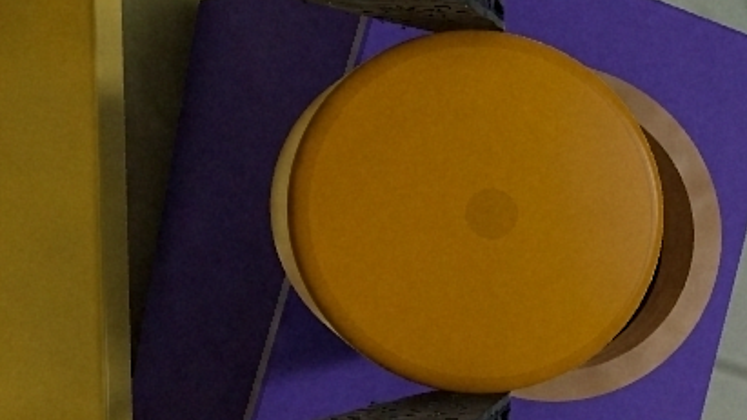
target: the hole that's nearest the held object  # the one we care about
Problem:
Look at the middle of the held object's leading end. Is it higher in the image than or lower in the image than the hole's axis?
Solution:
Higher
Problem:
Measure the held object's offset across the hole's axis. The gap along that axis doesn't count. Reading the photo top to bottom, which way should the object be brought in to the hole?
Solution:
Toward the bottom
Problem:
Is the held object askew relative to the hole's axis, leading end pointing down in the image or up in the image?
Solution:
Up
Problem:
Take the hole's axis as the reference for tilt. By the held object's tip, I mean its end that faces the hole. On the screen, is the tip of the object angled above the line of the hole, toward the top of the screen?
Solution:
Yes
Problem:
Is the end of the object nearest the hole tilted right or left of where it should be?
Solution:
left
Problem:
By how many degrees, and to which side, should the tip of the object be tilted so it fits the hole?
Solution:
2° to the right
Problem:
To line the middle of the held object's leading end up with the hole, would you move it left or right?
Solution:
Right
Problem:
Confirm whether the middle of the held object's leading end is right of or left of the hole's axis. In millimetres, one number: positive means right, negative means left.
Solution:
-26.1
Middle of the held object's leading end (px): (444, 211)
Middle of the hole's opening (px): (560, 231)
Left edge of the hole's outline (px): (410, 227)
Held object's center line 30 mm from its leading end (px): (482, 213)
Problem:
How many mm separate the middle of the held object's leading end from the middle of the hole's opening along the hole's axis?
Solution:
Can't tell exactly from nearly end-on: about 3 to 31 mm. A look from the side would settle it.
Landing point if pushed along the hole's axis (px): (423, 221)
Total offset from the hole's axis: 26.1 mm
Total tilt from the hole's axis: 5°
